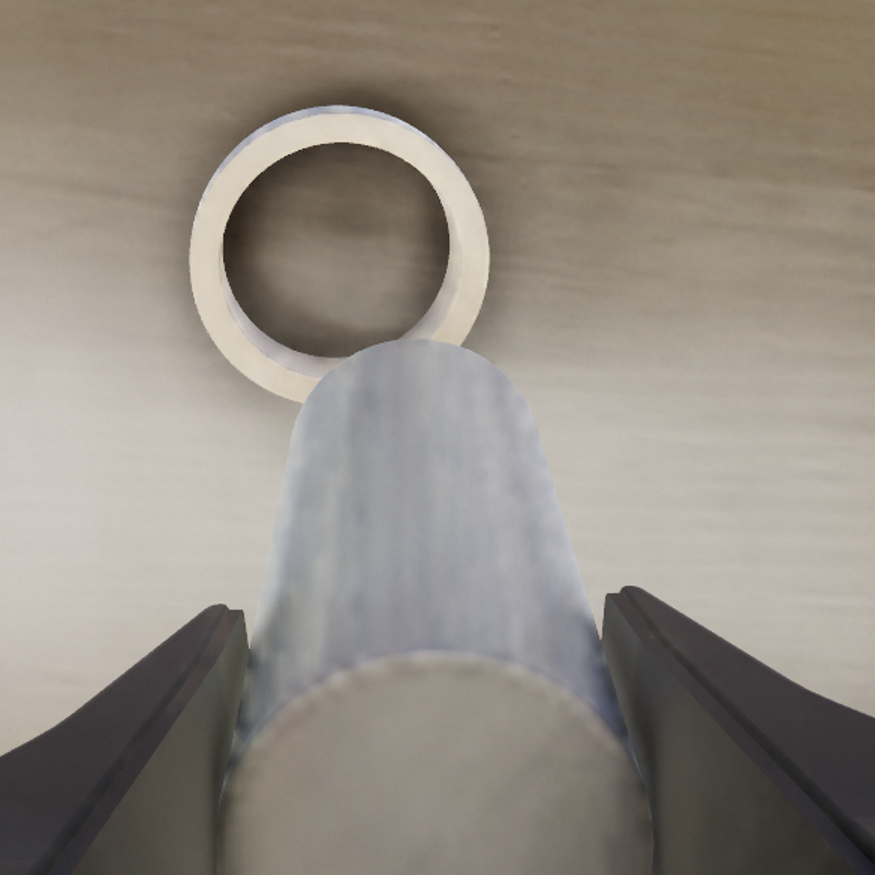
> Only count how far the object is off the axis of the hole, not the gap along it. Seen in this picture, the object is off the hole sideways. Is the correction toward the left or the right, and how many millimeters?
Toward the left, 7 mm
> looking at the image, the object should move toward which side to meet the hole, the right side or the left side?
the left side
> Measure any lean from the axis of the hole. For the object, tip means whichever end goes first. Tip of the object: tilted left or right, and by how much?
Right by 4°
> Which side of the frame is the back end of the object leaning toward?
Left
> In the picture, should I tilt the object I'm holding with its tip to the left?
Yes
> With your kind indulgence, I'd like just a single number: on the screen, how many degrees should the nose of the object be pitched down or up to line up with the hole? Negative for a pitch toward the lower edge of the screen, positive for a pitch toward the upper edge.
-2°
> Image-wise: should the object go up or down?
Up
